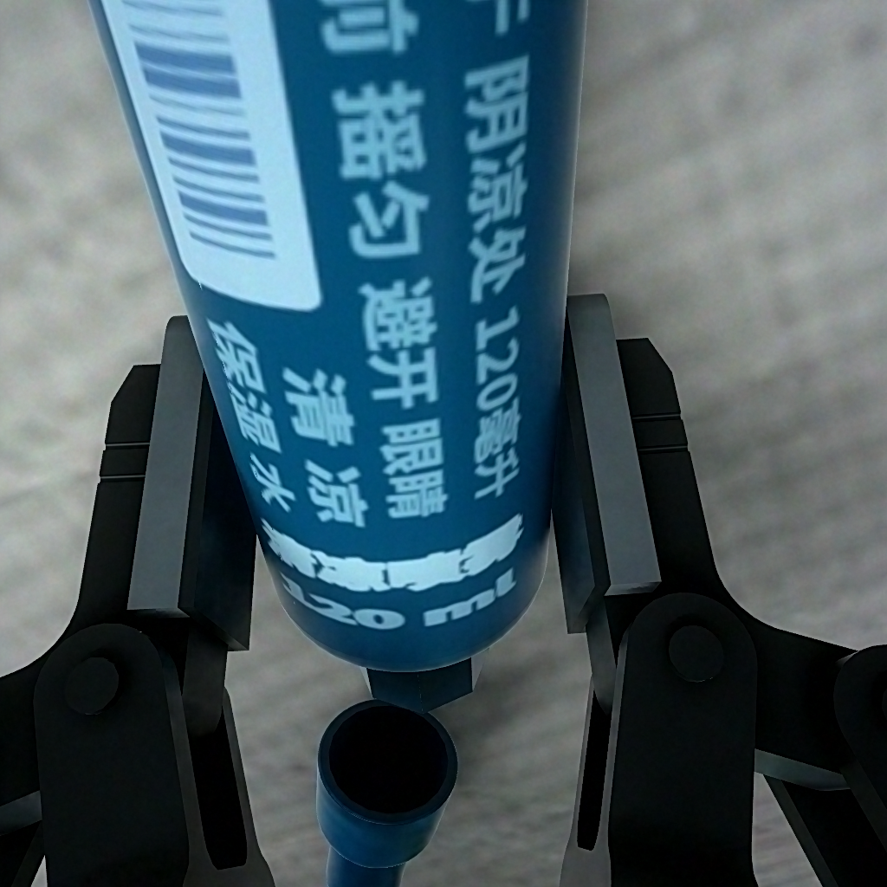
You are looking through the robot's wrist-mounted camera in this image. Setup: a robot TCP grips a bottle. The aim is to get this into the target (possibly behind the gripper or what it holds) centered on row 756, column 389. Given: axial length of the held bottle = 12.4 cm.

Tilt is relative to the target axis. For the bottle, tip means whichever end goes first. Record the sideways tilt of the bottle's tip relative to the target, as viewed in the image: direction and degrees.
Right, 11°
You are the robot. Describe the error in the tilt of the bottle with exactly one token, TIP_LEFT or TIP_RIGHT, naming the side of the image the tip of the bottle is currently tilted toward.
TIP_RIGHT
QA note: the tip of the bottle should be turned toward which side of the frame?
Left
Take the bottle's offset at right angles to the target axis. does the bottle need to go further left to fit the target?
yes
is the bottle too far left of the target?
no
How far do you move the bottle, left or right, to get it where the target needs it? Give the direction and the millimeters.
2 mm left
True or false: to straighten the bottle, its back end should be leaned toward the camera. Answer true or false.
false
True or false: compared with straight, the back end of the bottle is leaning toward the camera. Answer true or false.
true
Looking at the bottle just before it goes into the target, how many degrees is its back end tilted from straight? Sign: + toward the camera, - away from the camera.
+11°
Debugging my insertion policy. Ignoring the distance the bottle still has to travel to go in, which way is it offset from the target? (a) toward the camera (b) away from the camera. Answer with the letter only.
a
